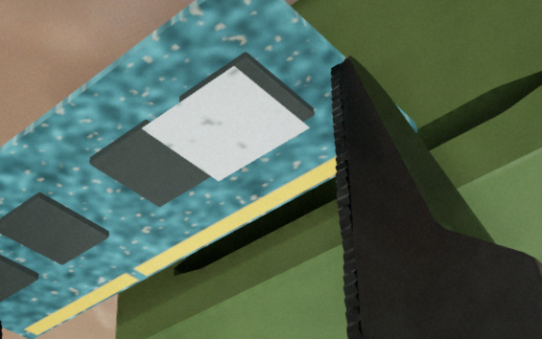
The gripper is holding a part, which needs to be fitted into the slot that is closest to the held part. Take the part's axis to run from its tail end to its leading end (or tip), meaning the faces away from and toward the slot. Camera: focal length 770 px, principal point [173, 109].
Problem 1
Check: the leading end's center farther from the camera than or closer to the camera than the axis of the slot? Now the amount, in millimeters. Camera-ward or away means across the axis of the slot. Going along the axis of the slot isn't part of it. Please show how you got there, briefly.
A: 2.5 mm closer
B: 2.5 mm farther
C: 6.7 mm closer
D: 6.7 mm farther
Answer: Leading end at [193, 249], slot at [335, 186]
Gap along the axis ≈ 20.9 mm
Pushed straight in, it lands at [290, 309]
Its miss has a component of 32.6 px closer to the camera
Scale that way ≈ 4.83 px/mm
Offset = 32.6 / 4.83 = 6.7 mm
Answer: C
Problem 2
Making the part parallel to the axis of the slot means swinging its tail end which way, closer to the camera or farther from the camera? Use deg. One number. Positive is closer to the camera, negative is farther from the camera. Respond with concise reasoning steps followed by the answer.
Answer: If it were straight, the part would be seen about 52° from end-on
It's seen about 52° from end-on
Its tail end leans 52 - 52 = 0°
Answer: 0
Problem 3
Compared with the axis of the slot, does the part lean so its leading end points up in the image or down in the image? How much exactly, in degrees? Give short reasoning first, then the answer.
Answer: Leading end at [193, 249]
20 mm back along its center line: [80, 181]
If it were straight, that would be at [80, 178]
The difference has a component of 1.9 px down in the image
At about 8.44 px/mm, that's 1.9 / 8.44 = 0.2 mm
Its tail end leans asin(0.2 / 20) = 1° that way, so its leading end points up in the image
Answer: up, 1°
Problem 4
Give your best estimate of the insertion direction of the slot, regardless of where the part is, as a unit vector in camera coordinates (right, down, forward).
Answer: [0.69, 0.51, 0.51]
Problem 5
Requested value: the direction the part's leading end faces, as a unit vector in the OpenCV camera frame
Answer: [0.69, 0.50, 0.52]
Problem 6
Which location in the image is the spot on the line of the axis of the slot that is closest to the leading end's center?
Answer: [249, 118]
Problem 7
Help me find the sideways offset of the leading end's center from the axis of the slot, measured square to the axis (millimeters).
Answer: 20.2 mm
